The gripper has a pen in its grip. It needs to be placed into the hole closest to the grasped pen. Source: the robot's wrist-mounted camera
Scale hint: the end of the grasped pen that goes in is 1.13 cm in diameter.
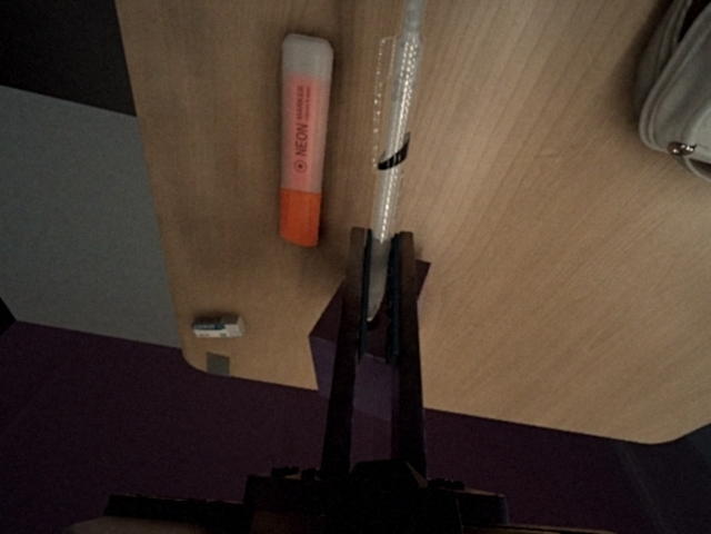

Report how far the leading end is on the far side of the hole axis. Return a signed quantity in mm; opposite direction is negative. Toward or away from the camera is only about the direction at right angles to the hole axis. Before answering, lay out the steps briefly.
Leading end at (368, 318), hole at (368, 321)
Gap along the axis ≈ 1.9 mm
Pushed straight in, it lands at (368, 320)
Its miss has a component of 0.7 px farther from the camera
Scale that way ≈ 1.37 px/mm
Offset = 0.7 / 1.37 = 0.5 mm
=> 0.5
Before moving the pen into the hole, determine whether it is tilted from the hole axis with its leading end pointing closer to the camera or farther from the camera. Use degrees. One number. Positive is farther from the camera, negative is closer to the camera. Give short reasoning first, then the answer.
If it were straight, the pen would be seen about 41° from end-on
It's seen about 38° from end-on
Its tail end leans 41 - 38 = 3° closer to the camera, so its leading end points farther from the camera
=> 3
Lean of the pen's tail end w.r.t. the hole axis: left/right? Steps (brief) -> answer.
Leading end at (368, 318)
50 mm back along its center line: (378, 251)
If it were straight, that would be at (369, 246)
The difference has a component of 9.2 px right
At about 2.17 px/mm, that's 9.2 / 2.17 = 4.2 mm
Its tail end leans asin(4.2 / 50) = 5° that way, so its leading end points left
=> right
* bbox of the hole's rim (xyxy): [357, 312, 380, 330]
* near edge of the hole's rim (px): (368, 330)
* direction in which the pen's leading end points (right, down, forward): [-0.06, 0.72, 0.69]
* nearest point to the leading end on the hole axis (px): (368, 318)
